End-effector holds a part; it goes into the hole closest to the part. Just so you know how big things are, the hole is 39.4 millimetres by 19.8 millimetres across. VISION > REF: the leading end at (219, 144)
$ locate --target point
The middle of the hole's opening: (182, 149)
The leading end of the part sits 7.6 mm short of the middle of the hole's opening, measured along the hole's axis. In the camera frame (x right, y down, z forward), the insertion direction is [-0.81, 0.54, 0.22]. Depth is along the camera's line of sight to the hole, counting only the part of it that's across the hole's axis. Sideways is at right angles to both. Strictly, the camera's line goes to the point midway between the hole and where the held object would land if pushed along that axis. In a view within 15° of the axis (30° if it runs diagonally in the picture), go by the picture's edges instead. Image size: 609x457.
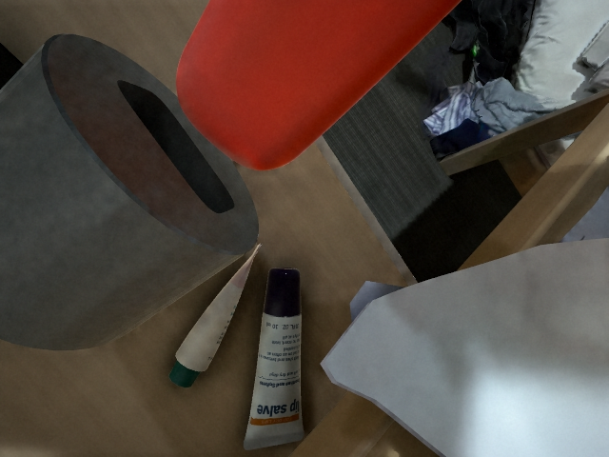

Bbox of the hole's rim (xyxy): [107, 74, 239, 217]
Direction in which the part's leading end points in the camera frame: [-0.68, 0.67, 0.31]
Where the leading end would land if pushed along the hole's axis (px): (198, 160)

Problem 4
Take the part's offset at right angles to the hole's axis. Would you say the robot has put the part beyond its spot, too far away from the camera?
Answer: Yes

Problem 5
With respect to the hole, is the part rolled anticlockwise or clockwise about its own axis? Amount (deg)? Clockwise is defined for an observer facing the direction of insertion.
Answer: Anticlockwise, 14°

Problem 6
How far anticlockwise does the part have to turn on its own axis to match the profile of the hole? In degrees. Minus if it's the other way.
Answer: -14

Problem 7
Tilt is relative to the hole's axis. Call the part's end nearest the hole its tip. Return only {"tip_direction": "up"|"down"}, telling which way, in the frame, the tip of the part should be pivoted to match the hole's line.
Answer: {"tip_direction": "up"}

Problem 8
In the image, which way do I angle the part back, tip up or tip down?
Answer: Tip up

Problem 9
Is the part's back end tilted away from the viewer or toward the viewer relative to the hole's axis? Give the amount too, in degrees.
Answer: Toward, 1°
